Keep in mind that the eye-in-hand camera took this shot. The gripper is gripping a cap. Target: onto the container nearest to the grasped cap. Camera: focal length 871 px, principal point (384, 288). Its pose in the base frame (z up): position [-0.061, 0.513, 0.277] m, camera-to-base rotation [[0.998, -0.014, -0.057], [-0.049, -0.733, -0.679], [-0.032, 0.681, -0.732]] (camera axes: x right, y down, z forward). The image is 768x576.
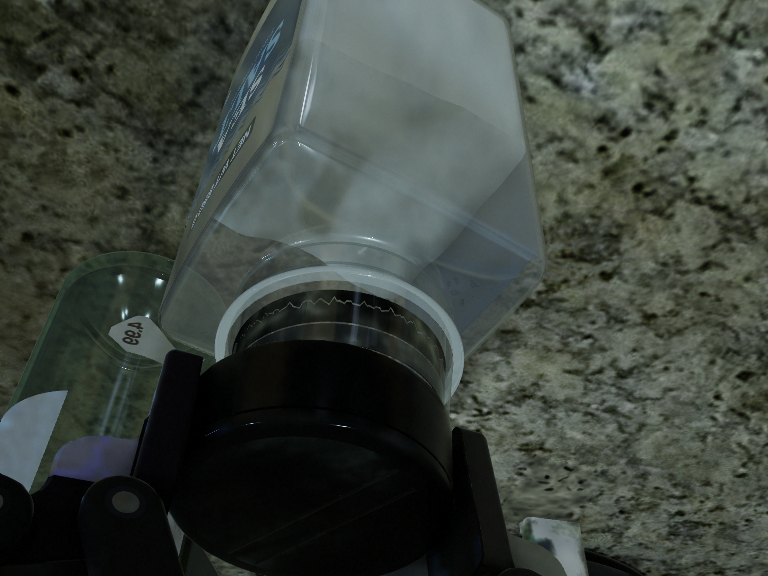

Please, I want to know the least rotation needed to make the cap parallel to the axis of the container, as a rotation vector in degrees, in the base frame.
[0, 0, 0]

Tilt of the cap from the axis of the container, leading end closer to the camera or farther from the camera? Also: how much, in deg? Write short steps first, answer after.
If it were straight, the cap would be seen about 53° from end-on
It's seen about 52° from end-on
Its rear end leans 53 - 52 = 1° closer to the camera, so its leading end points farther from the camera
=> farther, 1 degree

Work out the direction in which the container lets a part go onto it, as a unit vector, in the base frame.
[0.00, 0.00, -1.00]

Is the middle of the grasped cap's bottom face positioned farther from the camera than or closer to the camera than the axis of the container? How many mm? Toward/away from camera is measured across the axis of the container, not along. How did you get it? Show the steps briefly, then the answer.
Leading end at (317, 430), container at (334, 418)
Gap along the axis ≈ 5.3 mm
Pushed straight on, it lands at (319, 410)
Its miss has a component of 6.7 px closer to the camera
Scale that way ≈ 3.0 px/mm
Offset = 6.7 / 3.0 = 2.2 mm
=> closer, 2.2 mm

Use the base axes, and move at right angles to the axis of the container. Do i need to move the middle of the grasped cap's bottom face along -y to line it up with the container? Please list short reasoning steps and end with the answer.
Move right ≈ 3.1 mm, along [0.99, -0.16, 0.00]
Move farther from the camera ≈ 2.2 mm, along [-0.16, -0.99, 0.00]
y: 3.1 × -0.16 + 2.2 × -0.99 = -2.7 mm
=> yes

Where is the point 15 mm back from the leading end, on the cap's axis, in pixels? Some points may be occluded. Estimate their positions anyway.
(310, 492)

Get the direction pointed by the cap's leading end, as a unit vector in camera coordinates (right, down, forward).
[0.04, -0.68, 0.73]

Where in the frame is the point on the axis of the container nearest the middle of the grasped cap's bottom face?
(332, 438)

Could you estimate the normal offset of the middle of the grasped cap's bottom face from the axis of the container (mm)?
3.8 mm
